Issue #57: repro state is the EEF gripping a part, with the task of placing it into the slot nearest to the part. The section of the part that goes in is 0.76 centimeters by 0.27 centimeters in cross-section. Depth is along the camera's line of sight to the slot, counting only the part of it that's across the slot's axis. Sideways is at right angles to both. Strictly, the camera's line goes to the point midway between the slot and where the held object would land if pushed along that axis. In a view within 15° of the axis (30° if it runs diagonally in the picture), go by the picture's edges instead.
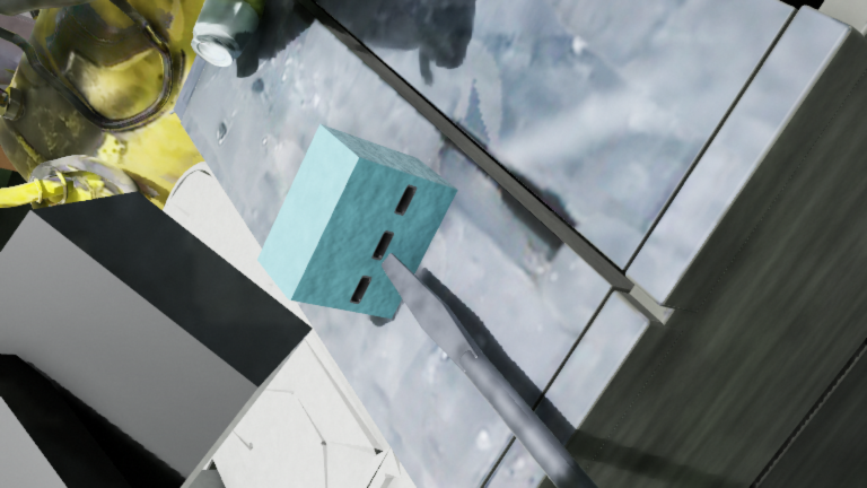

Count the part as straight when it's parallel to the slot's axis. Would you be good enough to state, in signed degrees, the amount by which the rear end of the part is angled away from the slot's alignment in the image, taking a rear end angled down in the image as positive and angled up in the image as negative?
+4°

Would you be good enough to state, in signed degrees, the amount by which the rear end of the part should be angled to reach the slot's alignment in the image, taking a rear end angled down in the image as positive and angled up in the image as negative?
-4°

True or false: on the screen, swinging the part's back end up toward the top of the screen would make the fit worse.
False

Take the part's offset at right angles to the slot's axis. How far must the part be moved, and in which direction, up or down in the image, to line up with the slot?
2.1 mm up

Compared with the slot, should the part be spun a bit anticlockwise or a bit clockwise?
anticlockwise

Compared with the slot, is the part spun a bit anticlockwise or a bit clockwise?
clockwise

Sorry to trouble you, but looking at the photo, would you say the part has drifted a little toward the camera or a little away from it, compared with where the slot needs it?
away
